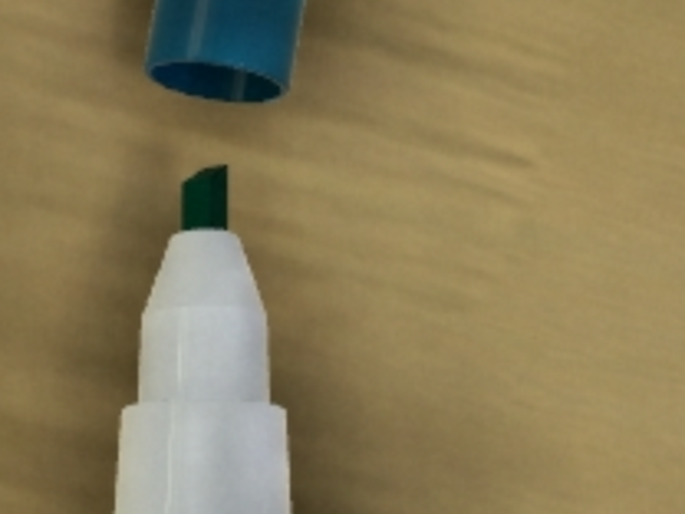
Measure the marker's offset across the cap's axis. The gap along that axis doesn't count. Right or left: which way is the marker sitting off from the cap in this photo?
right
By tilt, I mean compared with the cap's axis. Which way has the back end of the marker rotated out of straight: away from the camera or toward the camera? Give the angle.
Toward the camera, 4°
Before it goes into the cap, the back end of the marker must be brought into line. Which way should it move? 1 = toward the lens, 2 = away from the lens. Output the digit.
2
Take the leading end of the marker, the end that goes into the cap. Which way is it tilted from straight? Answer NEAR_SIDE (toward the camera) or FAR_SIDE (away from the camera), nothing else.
FAR_SIDE
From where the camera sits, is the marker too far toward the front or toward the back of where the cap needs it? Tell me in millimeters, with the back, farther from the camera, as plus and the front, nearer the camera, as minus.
-3 mm
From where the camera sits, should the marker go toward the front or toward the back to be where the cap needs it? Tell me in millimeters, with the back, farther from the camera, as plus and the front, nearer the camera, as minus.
+3 mm
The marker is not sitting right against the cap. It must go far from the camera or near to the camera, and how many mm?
Far from the camera, by 3 mm.
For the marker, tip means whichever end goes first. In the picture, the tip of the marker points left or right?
left
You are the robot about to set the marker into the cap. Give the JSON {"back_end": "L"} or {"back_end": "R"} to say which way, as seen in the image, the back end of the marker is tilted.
{"back_end": "R"}
